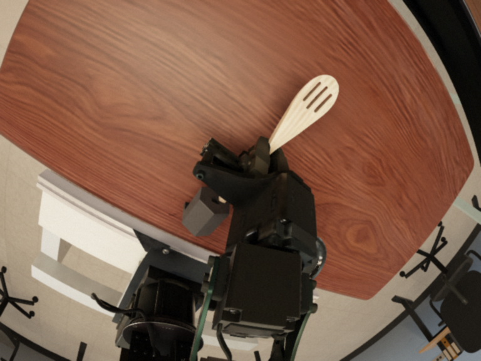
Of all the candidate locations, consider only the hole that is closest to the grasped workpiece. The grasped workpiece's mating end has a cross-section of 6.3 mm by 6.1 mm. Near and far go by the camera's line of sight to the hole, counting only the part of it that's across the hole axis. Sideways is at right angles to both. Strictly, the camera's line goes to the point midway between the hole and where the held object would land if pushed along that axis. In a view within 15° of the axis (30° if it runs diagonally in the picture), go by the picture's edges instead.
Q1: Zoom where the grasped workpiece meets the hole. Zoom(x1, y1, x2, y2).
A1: zoom(160, 150, 260, 250)
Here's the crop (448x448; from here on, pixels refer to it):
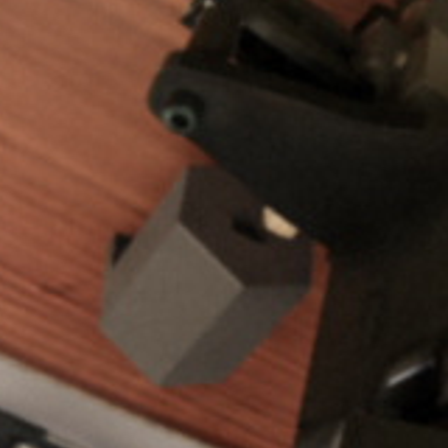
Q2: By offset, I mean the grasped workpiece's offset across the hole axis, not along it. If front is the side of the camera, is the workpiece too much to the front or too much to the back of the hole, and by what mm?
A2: Too much to the back, 4.2 mm.
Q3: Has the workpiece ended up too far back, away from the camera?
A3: Yes
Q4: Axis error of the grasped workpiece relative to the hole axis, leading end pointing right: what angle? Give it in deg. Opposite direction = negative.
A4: -2
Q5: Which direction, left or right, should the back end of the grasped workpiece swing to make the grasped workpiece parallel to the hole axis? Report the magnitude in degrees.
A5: 2° left
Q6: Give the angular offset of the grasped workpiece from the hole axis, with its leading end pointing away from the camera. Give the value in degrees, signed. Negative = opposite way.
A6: -6
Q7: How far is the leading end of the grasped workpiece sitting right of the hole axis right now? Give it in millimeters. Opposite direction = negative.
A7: 4.1
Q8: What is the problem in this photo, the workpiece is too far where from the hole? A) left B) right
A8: B
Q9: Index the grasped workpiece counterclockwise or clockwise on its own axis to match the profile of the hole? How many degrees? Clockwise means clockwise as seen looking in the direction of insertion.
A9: Can't tell exactly from this view: somewhere between 22° clockwise and 14° counterclockwise. A closer look or another angle would help.
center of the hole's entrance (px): (249, 224)
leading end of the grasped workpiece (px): (275, 225)
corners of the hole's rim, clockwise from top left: (235, 204), (267, 220), (264, 245), (231, 229)
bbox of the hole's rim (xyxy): [231, 204, 267, 245]
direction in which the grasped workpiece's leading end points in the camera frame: [-0.63, 0.67, 0.40]
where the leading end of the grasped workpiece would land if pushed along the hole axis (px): (273, 228)
